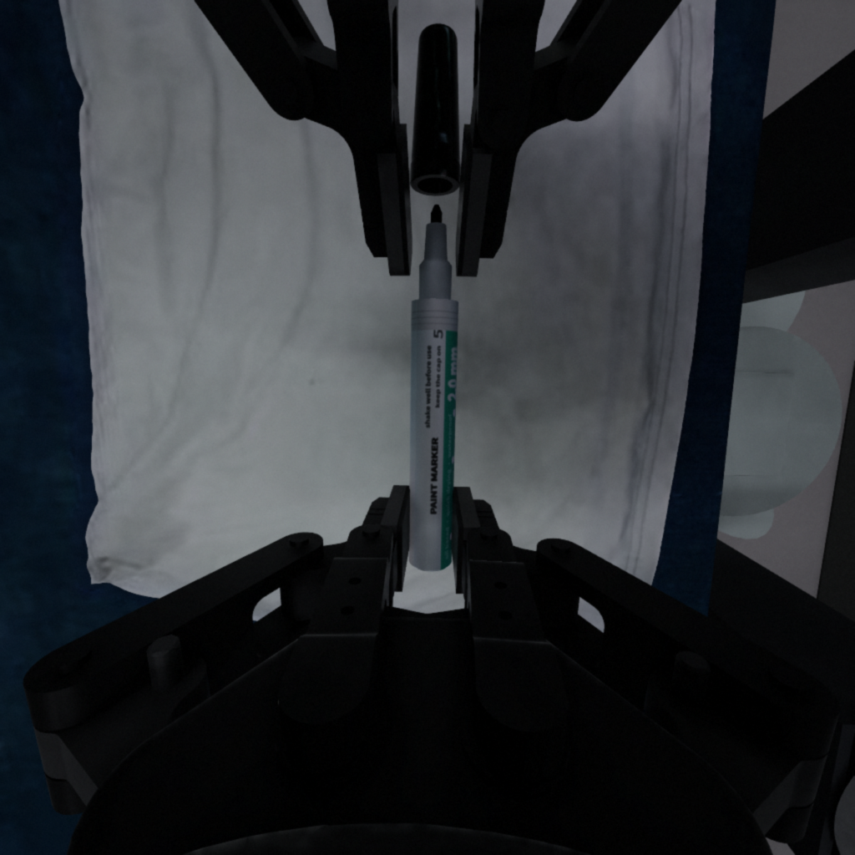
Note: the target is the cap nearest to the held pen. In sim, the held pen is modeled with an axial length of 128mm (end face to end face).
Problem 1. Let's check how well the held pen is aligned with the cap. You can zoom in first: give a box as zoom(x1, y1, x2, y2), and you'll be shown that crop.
zoom(360, 130, 510, 280)
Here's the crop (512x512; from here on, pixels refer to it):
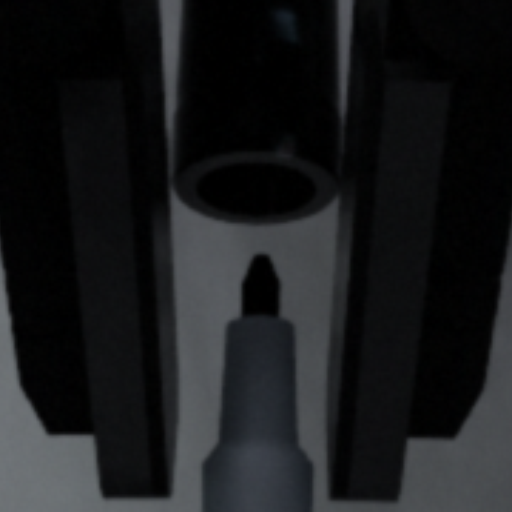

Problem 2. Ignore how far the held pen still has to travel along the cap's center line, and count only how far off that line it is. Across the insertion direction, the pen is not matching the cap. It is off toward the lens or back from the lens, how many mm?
Back from the lens, 1.7 mm.
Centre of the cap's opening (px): (256, 190)
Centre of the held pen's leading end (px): (261, 255)
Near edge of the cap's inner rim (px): (256, 161)
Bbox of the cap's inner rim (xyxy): [196, 162, 315, 215]
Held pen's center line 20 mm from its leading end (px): (257, 469)
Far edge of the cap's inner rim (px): (255, 216)
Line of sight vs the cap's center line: 67°
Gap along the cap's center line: 5.3 mm
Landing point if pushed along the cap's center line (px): (262, 198)
